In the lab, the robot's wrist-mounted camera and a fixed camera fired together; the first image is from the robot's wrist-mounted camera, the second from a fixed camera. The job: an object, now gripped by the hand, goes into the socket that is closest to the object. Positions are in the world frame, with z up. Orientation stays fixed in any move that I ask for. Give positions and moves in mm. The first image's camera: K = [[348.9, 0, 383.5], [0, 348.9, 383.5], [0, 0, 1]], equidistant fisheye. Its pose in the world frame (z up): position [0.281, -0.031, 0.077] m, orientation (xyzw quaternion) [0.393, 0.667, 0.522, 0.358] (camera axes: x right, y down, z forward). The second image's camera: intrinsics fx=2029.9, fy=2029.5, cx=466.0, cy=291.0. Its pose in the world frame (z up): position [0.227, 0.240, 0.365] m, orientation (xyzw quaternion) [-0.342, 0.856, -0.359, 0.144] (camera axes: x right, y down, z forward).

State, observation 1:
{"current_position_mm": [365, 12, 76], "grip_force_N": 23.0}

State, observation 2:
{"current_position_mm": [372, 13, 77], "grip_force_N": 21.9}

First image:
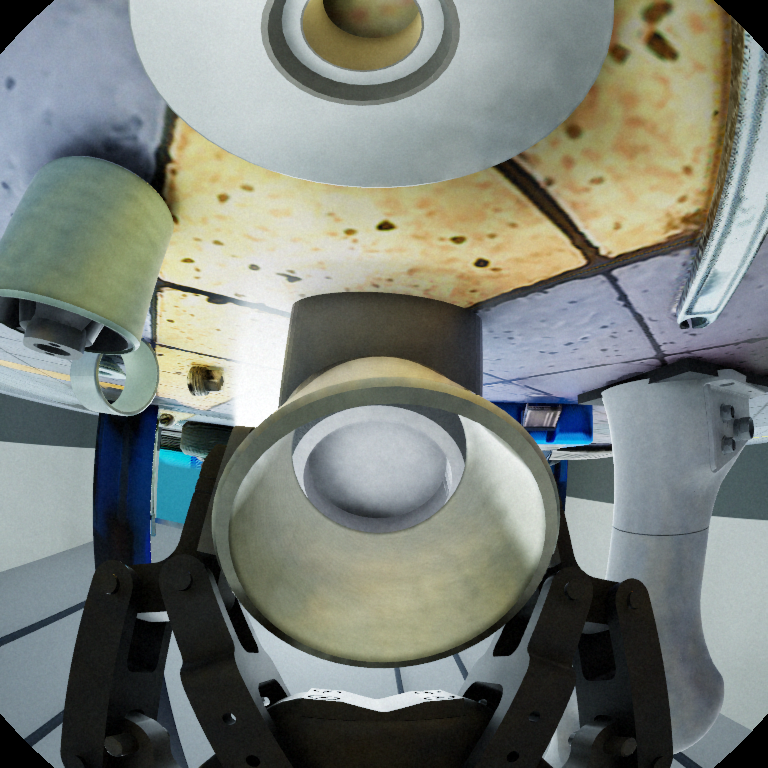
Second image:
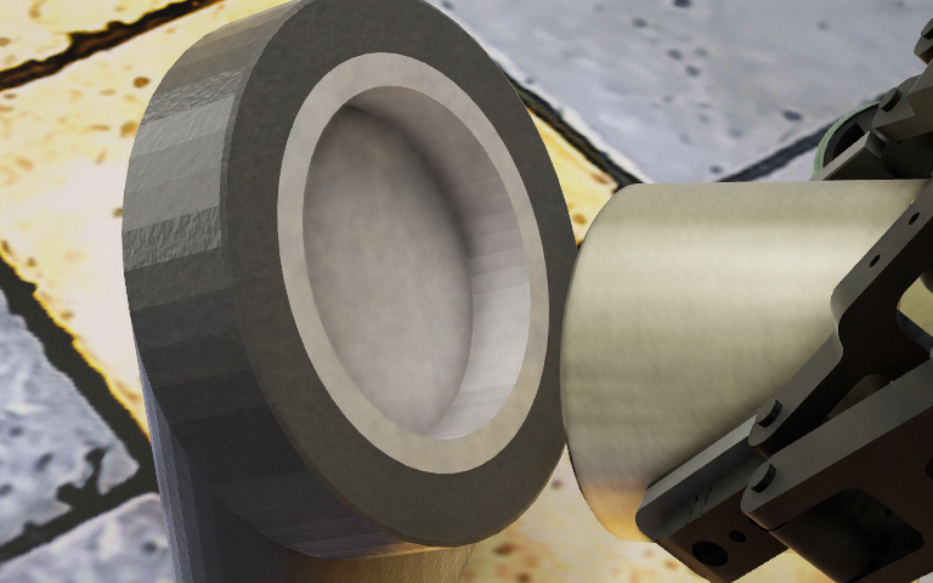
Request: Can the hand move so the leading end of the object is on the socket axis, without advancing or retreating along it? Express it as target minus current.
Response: [17, 9, 29]
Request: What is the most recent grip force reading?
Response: 21.9 N
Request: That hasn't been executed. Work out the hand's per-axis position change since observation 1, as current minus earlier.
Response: [7, 1, 1]
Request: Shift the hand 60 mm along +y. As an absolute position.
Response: [372, 73, 77]
